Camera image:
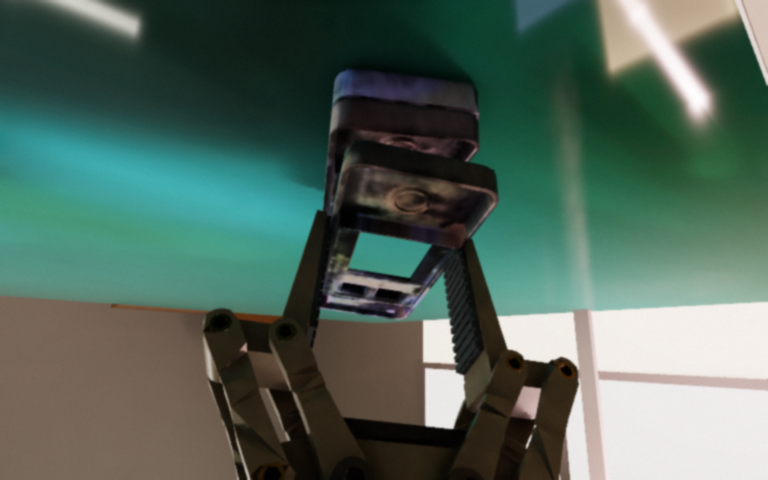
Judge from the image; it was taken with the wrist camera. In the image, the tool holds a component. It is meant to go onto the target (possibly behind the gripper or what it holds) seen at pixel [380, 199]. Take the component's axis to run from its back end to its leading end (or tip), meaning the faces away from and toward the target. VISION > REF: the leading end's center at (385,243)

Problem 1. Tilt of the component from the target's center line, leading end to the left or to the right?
Right
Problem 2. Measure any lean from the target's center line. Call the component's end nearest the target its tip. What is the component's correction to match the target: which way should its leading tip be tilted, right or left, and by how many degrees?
Left, 3 degrees
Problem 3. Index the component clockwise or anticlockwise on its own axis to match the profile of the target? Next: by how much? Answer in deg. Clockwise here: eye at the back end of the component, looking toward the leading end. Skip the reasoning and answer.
Anticlockwise, 2°
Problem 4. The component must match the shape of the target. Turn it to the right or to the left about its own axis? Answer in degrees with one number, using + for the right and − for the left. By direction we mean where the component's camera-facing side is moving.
-2
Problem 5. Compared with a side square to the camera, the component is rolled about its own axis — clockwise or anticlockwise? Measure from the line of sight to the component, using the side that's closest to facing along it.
Clockwise
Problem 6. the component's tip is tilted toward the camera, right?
no
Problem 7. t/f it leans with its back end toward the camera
true
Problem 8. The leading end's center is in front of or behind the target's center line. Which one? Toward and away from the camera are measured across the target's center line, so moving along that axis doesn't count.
In front
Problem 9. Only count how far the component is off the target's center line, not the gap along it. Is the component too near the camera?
Yes
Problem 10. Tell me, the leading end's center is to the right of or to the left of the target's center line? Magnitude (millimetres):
Right, 3 mm
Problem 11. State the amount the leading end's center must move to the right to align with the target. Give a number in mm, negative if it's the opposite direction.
-3
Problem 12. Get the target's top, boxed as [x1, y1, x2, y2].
[320, 125, 487, 236]
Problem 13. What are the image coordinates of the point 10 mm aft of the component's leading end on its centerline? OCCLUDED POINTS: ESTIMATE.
(384,261)
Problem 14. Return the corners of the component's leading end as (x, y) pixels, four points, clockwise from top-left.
(349,134), (502,167), (404,302), (315,288)
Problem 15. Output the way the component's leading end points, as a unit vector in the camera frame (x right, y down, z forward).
[0.06, -0.85, 0.53]
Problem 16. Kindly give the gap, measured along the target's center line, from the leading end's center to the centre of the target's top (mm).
24 mm
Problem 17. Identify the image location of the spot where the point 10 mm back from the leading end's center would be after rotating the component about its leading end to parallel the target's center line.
(385,264)
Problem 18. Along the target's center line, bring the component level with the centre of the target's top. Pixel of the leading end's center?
(386,196)
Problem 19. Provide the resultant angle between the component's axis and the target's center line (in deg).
17°
